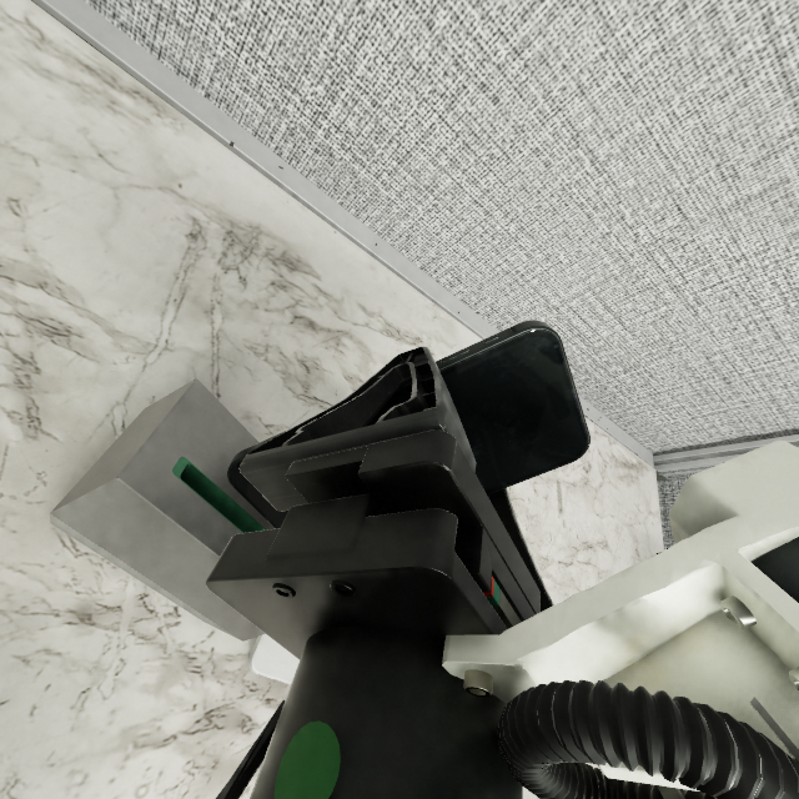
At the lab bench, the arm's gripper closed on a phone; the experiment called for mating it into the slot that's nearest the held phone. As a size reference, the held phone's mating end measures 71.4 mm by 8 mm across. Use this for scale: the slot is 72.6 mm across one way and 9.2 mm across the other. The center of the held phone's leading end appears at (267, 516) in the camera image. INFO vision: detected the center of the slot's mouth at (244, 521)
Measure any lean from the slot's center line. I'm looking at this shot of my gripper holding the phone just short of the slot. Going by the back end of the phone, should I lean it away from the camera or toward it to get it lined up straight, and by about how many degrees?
Toward the camera, 5°
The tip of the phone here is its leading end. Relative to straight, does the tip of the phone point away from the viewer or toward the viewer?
toward
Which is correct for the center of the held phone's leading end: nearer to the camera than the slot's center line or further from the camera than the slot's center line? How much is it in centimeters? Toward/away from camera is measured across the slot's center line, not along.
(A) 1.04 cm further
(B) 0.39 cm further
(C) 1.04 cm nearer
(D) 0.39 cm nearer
A
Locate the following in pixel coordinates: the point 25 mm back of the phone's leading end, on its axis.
(313, 496)
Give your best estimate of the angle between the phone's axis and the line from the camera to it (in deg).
58
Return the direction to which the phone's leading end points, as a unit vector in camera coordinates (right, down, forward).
[-0.90, 0.41, 0.18]
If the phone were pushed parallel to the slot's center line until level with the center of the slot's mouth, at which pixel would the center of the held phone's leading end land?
(260, 519)
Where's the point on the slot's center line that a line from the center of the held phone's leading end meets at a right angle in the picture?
(252, 518)
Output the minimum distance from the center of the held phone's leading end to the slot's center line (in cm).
1.05
